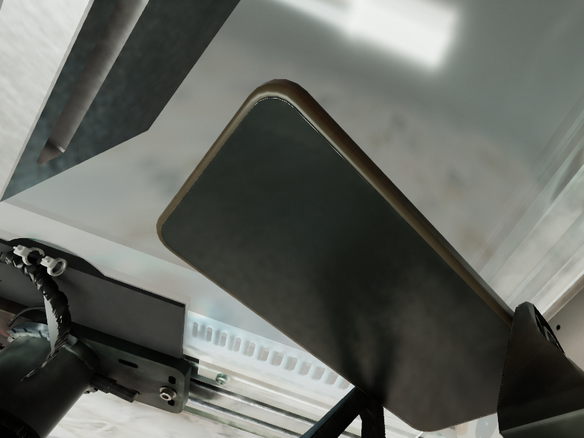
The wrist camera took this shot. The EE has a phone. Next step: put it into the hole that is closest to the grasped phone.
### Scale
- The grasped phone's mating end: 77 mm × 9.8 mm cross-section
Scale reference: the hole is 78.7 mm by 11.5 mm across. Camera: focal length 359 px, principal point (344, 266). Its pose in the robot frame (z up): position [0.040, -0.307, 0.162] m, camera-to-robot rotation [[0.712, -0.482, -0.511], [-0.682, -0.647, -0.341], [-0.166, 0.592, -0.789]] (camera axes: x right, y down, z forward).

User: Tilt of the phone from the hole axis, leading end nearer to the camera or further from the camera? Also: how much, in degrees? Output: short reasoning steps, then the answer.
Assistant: If it were straight, the phone would be seen about 85° from end-on
It's seen about 84° from end-on
Its tail end leans 85 - 84 = 1° nearer to the camera, so its leading end points further from the camera
So: 1° further

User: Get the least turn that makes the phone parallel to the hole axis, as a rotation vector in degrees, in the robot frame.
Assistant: [-1, 0, -3]

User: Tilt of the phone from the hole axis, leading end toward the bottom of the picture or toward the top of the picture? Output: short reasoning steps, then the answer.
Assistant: Leading end at (202, 159)
50 mm back along its center line: (319, 260)
If it were straight, that would be at (313, 266)
The difference has a component of 7.8 px toward the top of the picture
At about 2.78 px/mm, that's 7.8 / 2.78 = 2.8 mm
Its tail end leans asin(2.8 / 50) = 3° that way, so its leading end points toward the bottom of the picture
So: down

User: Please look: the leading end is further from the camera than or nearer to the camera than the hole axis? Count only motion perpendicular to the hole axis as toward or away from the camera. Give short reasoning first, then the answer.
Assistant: Leading end at (202, 159), hole at (97, 69)
Gap along the axis ≈ 32.3 mm
Pushed straight in, it lands at (109, 70)
Its miss has a component of 9.3 px further from the camera
Scale that way ≈ 1.64 px/mm
Offset = 9.3 / 1.64 = 5.7 mm
So: further

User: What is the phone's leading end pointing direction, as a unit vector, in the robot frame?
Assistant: [-0.02, 1.00, 0.02]

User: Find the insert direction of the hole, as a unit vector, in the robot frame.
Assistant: [0.03, 1.00, 0.00]

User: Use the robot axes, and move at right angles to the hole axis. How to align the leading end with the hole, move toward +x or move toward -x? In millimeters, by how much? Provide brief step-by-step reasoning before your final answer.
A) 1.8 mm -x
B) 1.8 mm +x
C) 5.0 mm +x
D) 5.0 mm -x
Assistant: Move toward the bottom of the picture ≈ 1.9 mm, along [-0.80, 0.02, 0.59]
Move further from the camera ≈ -5.7 mm, along [-0.59, 0.02, -0.80]
x: 1.9 × -0.8 + -5.7 × -0.59 = 1.8 mm
So: B

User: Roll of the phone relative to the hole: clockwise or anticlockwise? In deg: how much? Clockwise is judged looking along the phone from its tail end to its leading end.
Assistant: 1° anticlockwise

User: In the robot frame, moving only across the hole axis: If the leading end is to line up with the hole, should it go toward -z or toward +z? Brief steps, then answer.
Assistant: Move toward the bottom of the picture ≈ 1.9 mm, along [-0.80, 0.02, 0.59]
Move further from the camera ≈ -5.7 mm, along [-0.59, 0.02, -0.80]
z: 1.9 × 0.59 + -5.7 × -0.8 = 5.7 mm
So: +z

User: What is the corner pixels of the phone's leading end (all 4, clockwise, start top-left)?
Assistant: (258, 81), (269, 74), (164, 213), (149, 226)

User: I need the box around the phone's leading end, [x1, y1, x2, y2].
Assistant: [149, 74, 269, 226]

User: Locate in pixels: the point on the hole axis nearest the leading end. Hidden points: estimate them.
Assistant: (196, 162)
